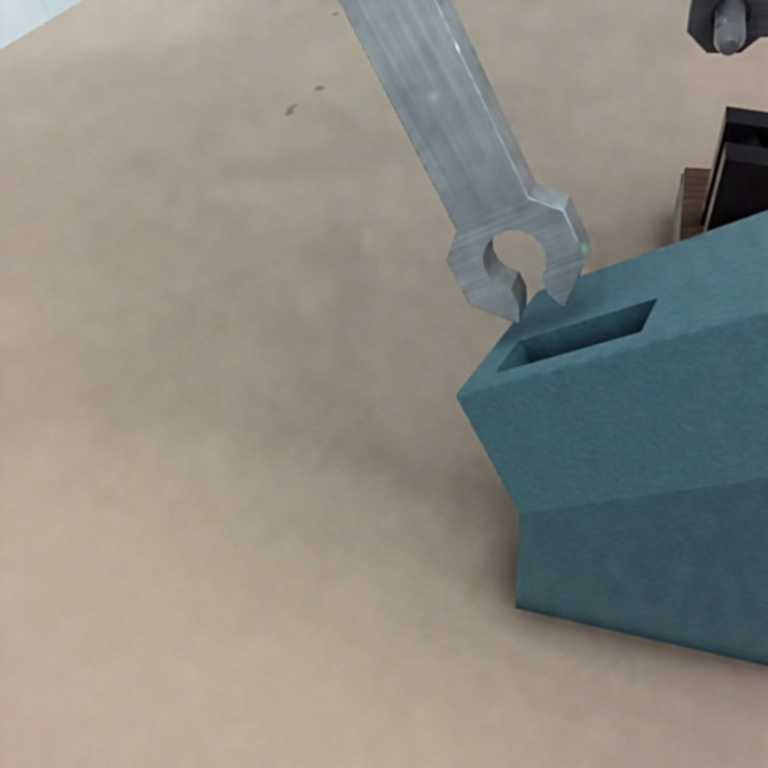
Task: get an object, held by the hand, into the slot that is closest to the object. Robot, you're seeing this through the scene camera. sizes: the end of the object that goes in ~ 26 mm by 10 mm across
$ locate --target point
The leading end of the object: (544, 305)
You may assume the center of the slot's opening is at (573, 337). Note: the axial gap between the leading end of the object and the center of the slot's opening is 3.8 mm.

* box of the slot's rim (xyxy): [493, 297, 658, 373]
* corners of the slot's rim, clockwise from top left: (518, 341), (658, 297), (641, 331), (493, 373)
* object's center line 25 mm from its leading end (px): (492, 199)

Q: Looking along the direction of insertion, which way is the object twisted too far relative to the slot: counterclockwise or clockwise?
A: counterclockwise

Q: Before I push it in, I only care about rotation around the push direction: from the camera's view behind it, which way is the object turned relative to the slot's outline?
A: Counterclockwise

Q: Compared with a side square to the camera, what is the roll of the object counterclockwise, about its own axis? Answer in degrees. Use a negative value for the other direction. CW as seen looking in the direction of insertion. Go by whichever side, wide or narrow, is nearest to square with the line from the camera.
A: -17
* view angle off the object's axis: 71 degrees
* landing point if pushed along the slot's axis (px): (552, 321)

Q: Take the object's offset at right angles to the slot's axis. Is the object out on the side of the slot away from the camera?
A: Yes

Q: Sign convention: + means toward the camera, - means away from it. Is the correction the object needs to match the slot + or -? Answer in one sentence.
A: The correction is +.

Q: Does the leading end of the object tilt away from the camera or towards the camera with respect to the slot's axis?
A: away

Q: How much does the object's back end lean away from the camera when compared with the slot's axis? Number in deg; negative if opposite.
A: -4
